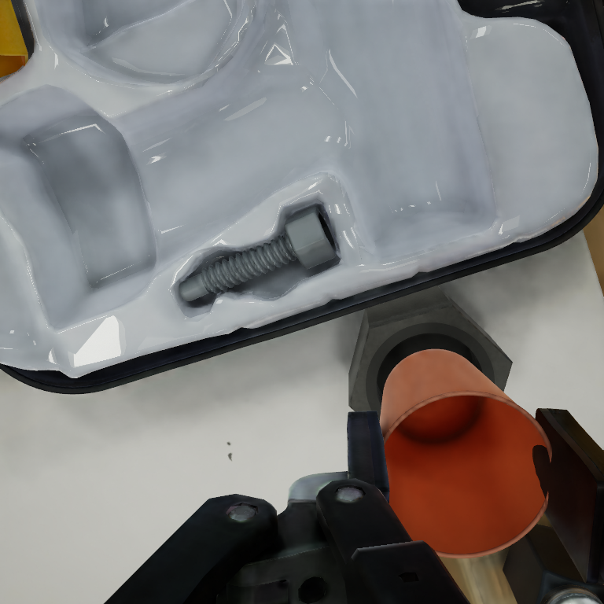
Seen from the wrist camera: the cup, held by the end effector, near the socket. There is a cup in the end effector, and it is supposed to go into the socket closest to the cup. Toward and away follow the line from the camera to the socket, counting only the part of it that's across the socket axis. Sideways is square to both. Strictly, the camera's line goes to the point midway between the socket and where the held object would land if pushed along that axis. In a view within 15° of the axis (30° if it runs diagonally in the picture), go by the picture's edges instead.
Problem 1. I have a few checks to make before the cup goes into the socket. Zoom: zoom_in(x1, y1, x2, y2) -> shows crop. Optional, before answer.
zoom_in(300, 260, 570, 530)
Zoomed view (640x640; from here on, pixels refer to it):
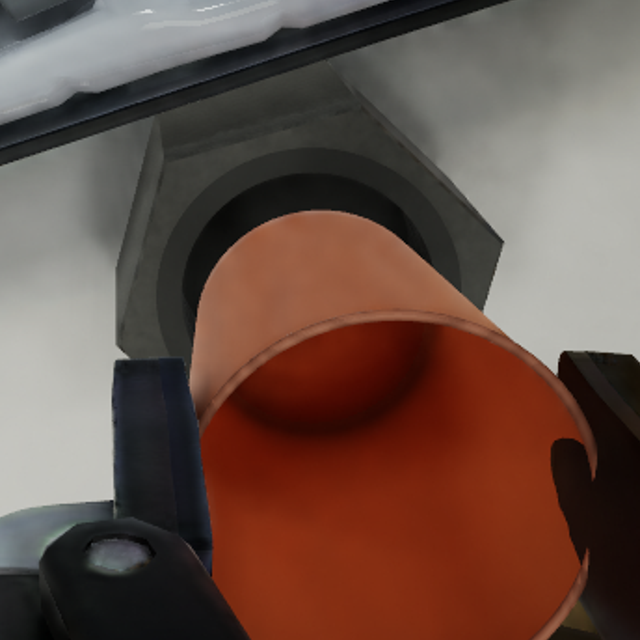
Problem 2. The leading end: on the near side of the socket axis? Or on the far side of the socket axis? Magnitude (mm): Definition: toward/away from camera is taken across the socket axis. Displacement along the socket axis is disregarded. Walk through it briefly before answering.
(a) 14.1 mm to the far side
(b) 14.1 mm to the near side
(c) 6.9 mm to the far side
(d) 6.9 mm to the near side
Leading end at (315,322), socket at (307,295)
Gap along the axis ≈ 31.2 mm
Pushed straight in, it lands at (289,253)
Its miss has a component of 46.2 px to the near side
Scale that way ≈ 6.67 px/mm
Offset = 46.2 / 6.67 = 6.9 mm
Answer: d
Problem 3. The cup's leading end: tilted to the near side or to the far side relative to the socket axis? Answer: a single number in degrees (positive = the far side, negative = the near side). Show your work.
If it were straight, the cup would be seen about 19° from end-on
It's seen about 22° from end-on
Its tail end leans 22 - 19 = 3° to the far side, so its leading end points to the near side
Answer: -3
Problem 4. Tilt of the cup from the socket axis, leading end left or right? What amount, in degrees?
0°
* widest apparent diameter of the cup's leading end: 241 px
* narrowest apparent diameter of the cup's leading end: 224 px
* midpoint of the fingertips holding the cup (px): (361,441)
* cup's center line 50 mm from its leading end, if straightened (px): (378,488)
